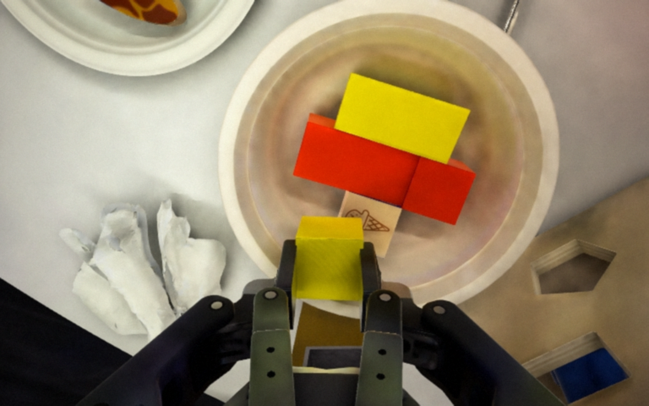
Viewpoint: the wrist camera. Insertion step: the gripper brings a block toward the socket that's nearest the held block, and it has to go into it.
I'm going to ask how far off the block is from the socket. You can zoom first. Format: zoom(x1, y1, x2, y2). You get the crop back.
zoom(170, 126, 450, 406)
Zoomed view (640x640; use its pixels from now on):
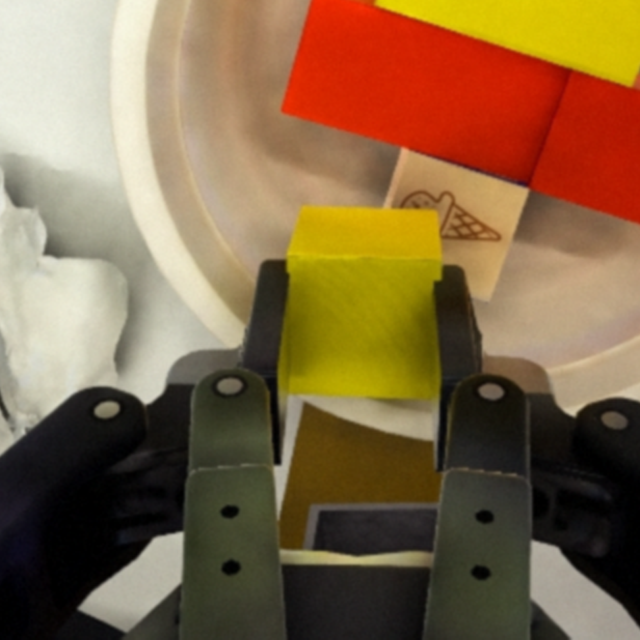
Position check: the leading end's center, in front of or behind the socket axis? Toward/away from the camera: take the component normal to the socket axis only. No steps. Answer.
behind
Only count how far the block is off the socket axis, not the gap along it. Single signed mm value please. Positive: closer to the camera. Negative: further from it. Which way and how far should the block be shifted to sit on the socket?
4
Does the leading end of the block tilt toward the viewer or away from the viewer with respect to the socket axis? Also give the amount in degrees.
3° toward
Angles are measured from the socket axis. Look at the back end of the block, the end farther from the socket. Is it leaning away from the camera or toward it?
Away
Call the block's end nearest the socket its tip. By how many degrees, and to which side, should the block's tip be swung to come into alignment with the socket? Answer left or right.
5 degrees, right
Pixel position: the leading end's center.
(363, 362)
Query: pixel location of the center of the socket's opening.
(380, 556)
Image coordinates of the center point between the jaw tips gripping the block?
(363, 305)
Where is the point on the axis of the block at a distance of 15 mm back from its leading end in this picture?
(365, 297)
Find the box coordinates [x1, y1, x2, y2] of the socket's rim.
[302, 508, 453, 610]
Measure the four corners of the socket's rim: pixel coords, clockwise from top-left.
(318, 510), (450, 508), (453, 610), (302, 610)
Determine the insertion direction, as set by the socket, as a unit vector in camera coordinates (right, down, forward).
[0.07, 0.93, 0.35]
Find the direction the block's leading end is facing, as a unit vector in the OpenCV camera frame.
[-0.02, 0.96, 0.29]
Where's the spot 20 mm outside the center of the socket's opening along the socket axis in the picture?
(374, 483)
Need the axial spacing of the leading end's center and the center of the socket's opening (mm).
48
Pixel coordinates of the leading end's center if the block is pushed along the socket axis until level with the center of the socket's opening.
(378, 544)
